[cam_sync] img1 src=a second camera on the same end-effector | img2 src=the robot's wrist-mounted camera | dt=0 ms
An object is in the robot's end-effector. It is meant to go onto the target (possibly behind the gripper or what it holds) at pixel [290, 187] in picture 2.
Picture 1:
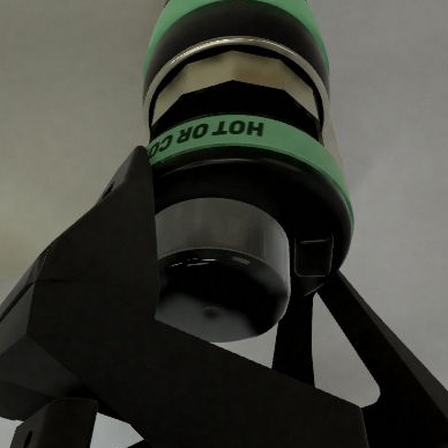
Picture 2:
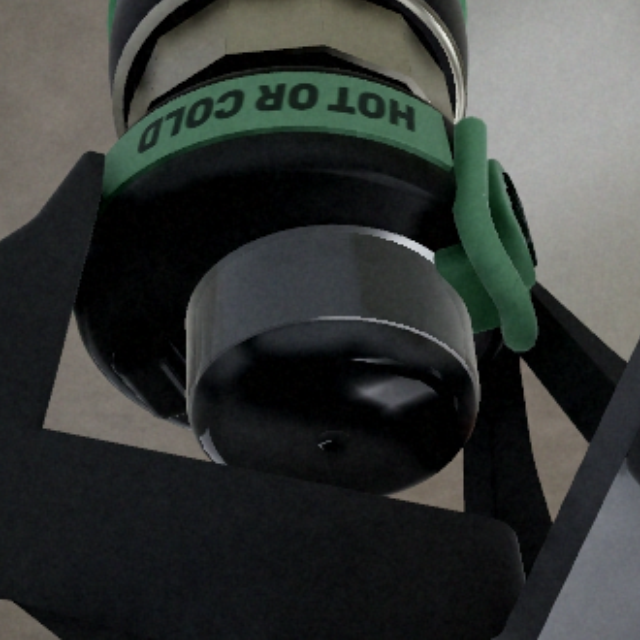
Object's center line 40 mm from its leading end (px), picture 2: (295, 409)
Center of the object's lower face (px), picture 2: (289, 230)
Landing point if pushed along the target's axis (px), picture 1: (232, 169)
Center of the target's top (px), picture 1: (234, 161)
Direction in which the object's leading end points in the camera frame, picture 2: [0.02, -0.70, 0.71]

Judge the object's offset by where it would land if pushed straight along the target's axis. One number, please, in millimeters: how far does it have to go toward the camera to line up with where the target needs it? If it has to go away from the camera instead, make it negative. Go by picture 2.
-3.8 mm

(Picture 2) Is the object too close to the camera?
Yes.
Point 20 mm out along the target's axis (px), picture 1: (234, 198)
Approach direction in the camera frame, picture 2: [0.02, -0.71, 0.70]
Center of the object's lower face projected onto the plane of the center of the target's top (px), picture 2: (287, 173)
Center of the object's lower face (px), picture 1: (232, 198)
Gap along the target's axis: 15.8 mm
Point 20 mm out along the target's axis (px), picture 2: (293, 260)
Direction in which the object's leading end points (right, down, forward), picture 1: [0.08, -0.70, 0.71]
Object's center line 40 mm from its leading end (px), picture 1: (231, 293)
